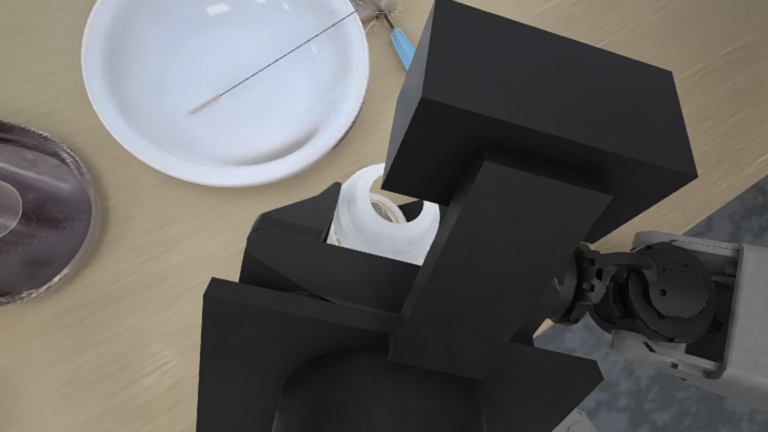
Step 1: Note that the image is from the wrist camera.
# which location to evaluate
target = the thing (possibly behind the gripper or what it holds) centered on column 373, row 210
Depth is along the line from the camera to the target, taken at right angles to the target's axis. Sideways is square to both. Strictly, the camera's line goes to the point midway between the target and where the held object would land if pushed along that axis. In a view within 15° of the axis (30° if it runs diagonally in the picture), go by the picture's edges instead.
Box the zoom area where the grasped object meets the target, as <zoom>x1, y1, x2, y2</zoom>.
<zoom>320, 130, 500, 310</zoom>
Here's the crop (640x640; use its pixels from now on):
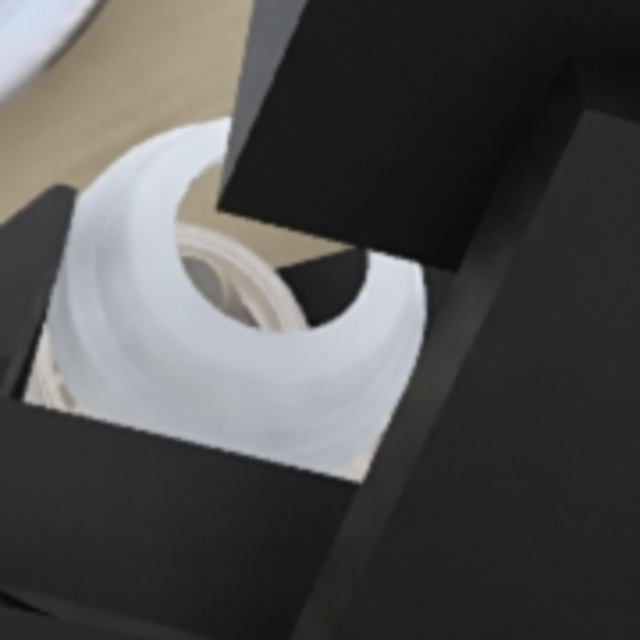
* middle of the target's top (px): x=190, y=287
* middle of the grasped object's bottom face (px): x=232, y=312
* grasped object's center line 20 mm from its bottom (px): x=268, y=250
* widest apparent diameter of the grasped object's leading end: 379 px
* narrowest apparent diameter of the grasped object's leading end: 338 px
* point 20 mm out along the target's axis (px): x=211, y=248
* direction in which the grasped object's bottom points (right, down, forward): [-0.22, 0.39, 0.89]
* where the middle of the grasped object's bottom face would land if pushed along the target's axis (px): x=226, y=321
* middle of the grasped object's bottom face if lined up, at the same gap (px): x=195, y=277
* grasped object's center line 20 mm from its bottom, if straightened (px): x=259, y=274
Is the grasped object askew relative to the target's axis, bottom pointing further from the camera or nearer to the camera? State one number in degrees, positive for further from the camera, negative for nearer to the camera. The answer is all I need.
-9.9
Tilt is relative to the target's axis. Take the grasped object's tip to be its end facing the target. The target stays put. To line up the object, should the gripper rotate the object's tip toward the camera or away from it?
Rotate the tip 9.9° away from the camera.
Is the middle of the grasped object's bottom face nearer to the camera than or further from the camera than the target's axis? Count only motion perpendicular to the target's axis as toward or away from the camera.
nearer
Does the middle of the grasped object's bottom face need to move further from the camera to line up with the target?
yes
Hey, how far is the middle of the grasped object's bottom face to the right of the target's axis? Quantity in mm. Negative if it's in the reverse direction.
6.8
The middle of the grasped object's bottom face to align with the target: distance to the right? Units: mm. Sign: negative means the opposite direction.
-6.8
